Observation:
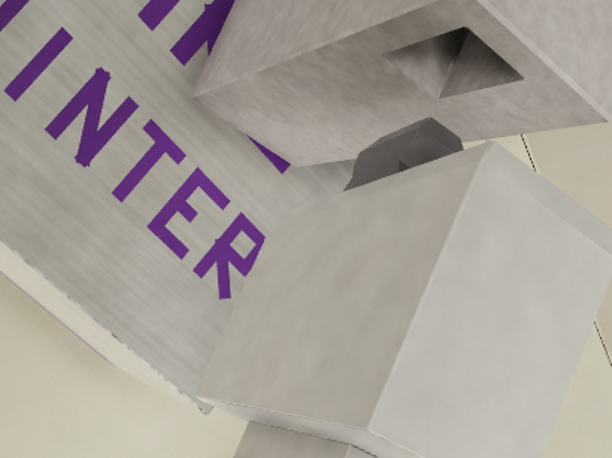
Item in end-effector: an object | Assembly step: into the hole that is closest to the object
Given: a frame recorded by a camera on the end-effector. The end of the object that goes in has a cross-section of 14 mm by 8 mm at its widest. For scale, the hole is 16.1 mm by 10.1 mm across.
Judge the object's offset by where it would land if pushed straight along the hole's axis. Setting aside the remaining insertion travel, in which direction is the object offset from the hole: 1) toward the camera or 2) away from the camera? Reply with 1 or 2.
2
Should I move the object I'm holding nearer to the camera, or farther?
I should move it nearer.
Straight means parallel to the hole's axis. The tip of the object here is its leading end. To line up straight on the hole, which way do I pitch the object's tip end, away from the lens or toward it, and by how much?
Toward the lens, 5.1°
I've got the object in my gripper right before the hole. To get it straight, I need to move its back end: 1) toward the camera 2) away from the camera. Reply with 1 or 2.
2
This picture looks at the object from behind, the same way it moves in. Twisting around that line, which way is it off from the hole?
Counterclockwise.
